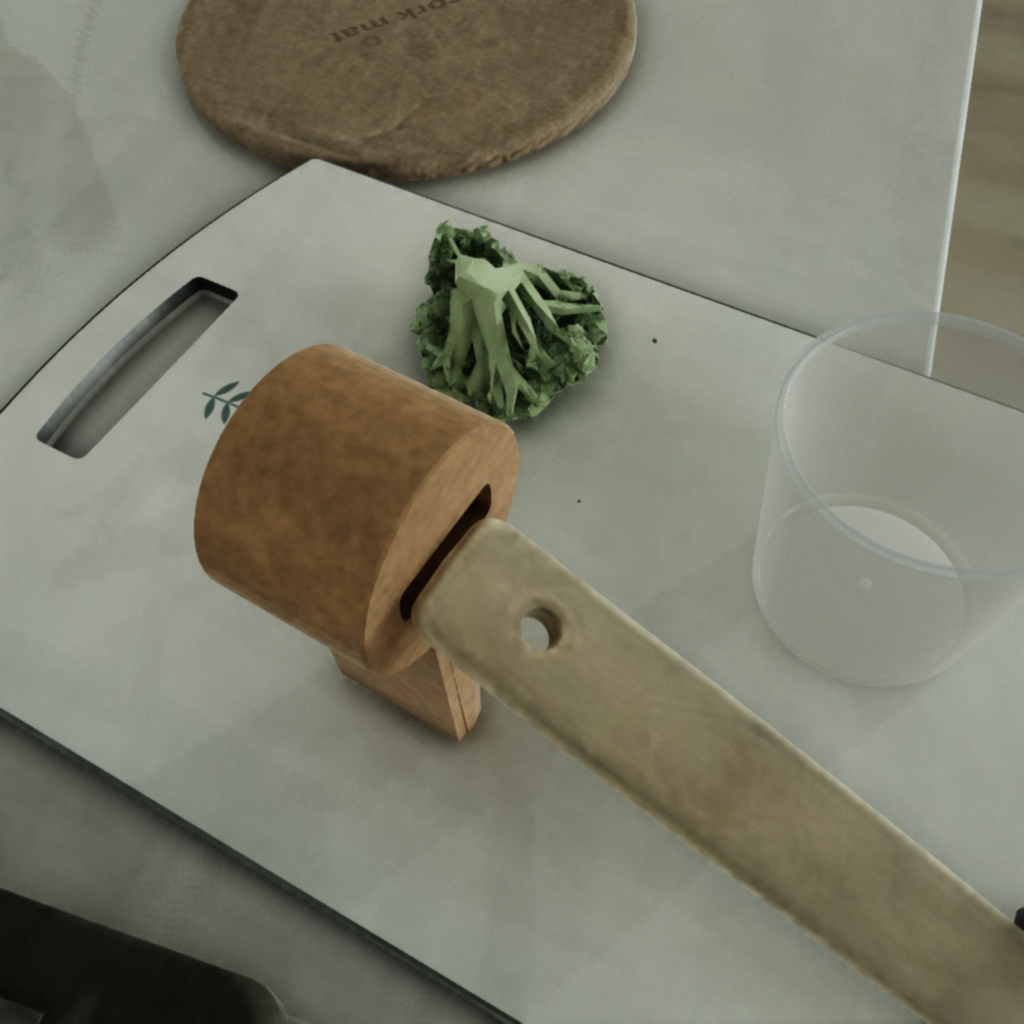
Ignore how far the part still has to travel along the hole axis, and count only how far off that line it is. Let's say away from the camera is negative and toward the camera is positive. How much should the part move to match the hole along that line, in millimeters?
-5.6 mm

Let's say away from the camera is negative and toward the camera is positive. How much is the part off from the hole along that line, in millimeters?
+5.6 mm

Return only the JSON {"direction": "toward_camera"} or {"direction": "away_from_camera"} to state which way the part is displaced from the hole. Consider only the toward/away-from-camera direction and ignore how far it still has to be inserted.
{"direction": "toward_camera"}

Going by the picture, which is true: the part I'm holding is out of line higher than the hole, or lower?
lower

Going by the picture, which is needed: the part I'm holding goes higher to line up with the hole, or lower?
higher

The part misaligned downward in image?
Yes

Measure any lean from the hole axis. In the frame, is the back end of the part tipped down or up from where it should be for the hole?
down

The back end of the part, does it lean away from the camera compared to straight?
Yes

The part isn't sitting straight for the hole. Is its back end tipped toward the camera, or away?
Away
